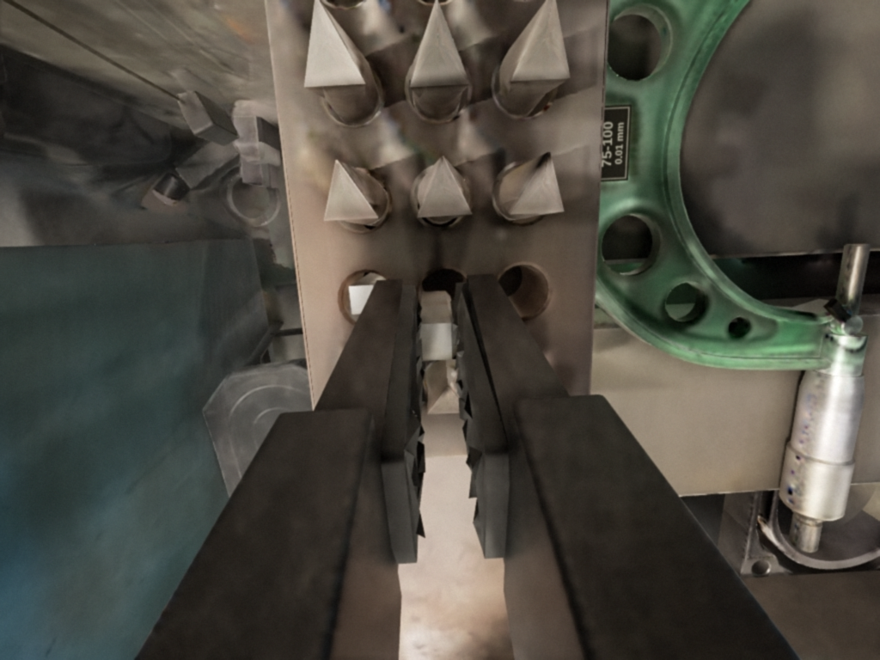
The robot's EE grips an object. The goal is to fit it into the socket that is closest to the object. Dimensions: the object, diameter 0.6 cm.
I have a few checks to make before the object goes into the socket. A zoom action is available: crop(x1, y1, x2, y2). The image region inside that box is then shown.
crop(380, 250, 510, 380)
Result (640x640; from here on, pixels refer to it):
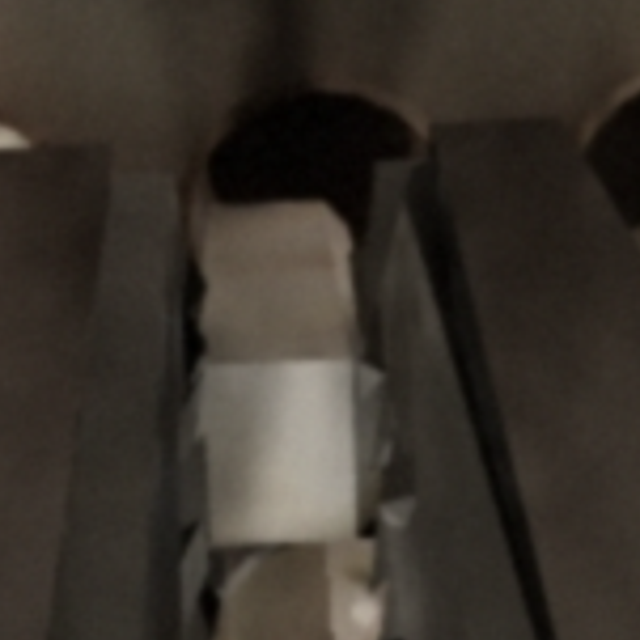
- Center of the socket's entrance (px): (323,227)
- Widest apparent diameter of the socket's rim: 273 px
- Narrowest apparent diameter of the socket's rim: 264 px
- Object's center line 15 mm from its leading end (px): (284,357)
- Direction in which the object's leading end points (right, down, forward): [-0.02, -0.28, 0.96]
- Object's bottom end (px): (280,269)
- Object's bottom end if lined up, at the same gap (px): (323,228)
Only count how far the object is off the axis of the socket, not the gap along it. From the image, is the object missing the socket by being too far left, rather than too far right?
Yes
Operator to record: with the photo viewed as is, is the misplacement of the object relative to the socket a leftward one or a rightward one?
Leftward
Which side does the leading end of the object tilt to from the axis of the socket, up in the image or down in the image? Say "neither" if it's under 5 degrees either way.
neither
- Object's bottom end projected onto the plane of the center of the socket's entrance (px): (279,267)
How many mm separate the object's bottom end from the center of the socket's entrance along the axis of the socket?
Hard to tell when looking along the axis: probably 0 to 3 mm. A side view would help.
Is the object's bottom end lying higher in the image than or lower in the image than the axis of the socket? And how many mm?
1.8 mm lower
